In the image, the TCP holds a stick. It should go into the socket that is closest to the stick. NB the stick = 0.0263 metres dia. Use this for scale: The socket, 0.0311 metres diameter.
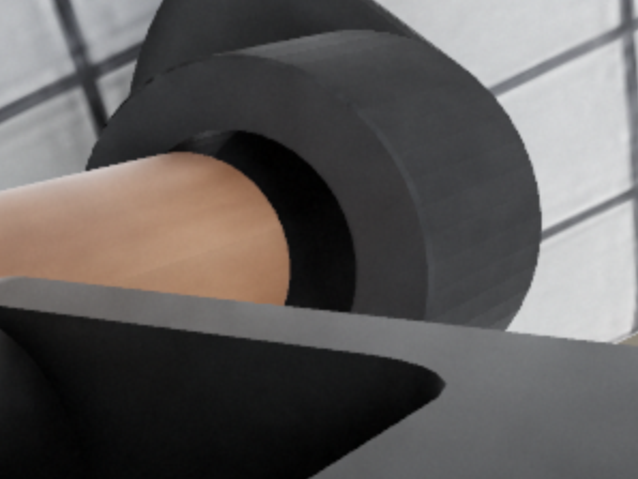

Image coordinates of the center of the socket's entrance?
(236, 258)

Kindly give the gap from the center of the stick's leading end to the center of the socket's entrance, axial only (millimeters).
1 mm

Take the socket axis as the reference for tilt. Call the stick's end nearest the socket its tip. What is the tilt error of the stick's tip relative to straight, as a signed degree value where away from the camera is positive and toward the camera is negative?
+3°

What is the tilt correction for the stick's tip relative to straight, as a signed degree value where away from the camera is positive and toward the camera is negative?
-3°

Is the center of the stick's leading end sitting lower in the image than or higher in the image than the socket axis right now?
higher

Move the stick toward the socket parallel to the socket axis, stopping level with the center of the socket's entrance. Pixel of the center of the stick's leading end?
(202, 255)

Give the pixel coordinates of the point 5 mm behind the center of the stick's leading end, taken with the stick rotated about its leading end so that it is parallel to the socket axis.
(173, 266)

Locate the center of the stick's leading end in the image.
(196, 257)

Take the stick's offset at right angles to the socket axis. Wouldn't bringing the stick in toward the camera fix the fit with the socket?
Yes

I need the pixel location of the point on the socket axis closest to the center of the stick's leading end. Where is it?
(230, 260)

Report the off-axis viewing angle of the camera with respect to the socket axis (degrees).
34 deg

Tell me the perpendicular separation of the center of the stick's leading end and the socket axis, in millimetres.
5 mm
